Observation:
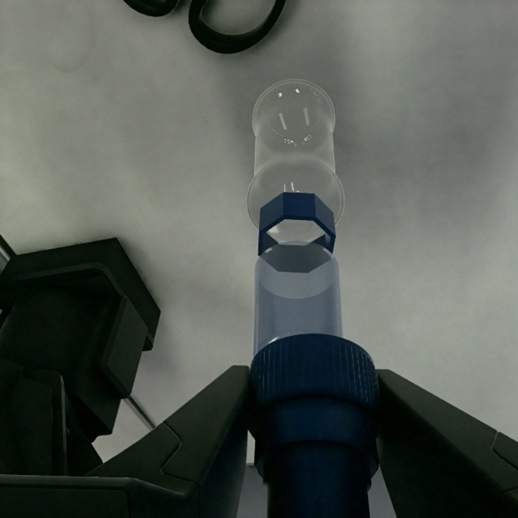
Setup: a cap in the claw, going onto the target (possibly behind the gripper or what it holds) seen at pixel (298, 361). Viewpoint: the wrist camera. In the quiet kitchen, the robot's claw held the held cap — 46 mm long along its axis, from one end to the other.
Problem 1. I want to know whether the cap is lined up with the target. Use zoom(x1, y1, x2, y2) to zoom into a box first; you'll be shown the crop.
zoom(130, 208, 440, 518)
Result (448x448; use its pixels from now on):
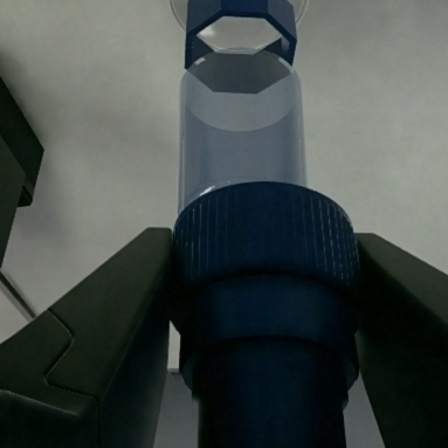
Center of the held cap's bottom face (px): x=262, y=236
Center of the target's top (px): x=242, y=222
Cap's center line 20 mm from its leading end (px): x=267, y=362
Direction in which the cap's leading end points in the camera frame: [0.04, -0.67, 0.74]
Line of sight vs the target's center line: 55°
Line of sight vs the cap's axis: 55°
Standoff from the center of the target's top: 0.9 mm
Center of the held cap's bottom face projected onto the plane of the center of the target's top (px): x=261, y=231
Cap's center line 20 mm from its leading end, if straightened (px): x=267, y=364

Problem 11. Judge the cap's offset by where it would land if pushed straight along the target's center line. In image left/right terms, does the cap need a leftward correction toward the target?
Yes

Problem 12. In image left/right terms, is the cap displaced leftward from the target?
No

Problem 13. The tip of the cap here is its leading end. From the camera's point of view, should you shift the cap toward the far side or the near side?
The near side

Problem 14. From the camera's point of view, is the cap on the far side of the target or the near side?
The far side

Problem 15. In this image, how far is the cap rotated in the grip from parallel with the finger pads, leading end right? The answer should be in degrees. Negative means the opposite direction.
1

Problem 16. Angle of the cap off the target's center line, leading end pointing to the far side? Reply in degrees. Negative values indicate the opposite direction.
1
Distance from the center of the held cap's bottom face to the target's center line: 3.9 mm
